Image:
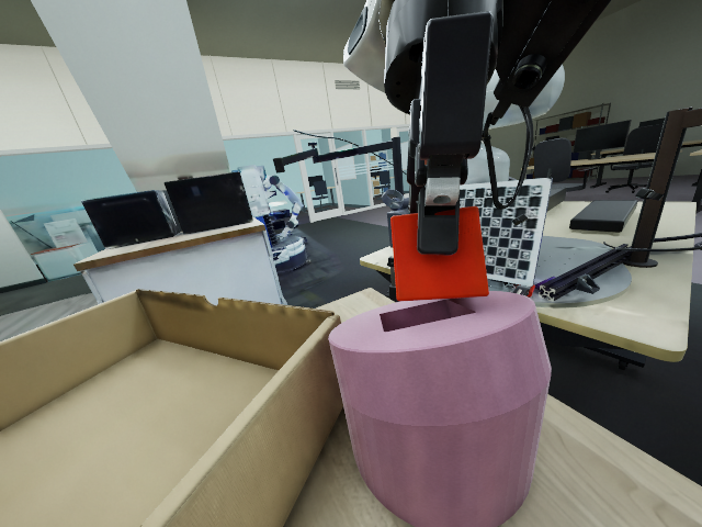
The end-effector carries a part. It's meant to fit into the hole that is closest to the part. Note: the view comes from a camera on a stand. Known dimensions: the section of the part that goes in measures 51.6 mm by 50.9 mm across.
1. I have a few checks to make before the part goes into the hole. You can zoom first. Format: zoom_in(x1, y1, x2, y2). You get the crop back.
zoom_in(330, 190, 580, 440)
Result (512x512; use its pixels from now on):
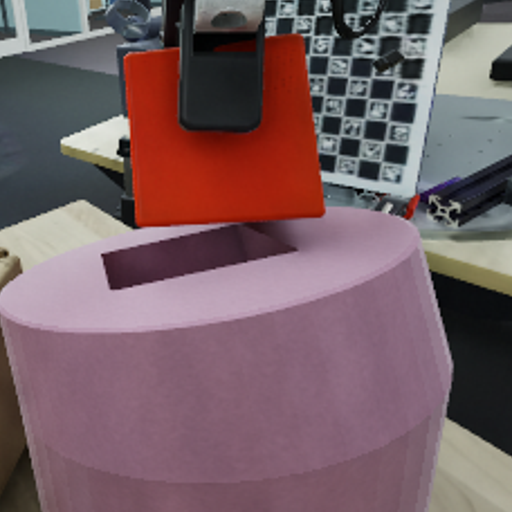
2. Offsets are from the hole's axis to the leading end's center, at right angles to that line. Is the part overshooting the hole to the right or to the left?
right
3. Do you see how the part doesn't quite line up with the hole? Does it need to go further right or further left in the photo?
It needs to go further left.
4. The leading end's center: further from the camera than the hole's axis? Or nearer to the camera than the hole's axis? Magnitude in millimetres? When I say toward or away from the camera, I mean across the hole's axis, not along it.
Unclear from this view: somewhere between 0 mm and 14 mm further. A closer look or another angle would help.
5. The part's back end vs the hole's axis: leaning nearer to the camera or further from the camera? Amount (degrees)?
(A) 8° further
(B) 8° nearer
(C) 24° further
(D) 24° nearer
A
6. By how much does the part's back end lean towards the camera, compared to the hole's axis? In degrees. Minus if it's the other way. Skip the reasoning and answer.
-8
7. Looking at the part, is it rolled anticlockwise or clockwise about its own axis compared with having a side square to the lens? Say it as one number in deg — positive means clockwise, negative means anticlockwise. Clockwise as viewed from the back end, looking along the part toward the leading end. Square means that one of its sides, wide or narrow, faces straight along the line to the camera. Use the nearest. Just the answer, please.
-7
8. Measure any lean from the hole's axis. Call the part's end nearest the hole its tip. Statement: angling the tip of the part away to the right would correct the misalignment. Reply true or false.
true
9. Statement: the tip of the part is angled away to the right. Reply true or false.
false
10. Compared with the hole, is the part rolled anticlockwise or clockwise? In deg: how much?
clockwise, 7°
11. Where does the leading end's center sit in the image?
(216, 220)
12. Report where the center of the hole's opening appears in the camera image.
(183, 252)
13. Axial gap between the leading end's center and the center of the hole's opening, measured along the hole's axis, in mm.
8 mm
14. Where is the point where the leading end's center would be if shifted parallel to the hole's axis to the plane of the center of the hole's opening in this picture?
(221, 242)
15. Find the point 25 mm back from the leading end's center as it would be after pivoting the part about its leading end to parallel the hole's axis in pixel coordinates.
(198, 146)
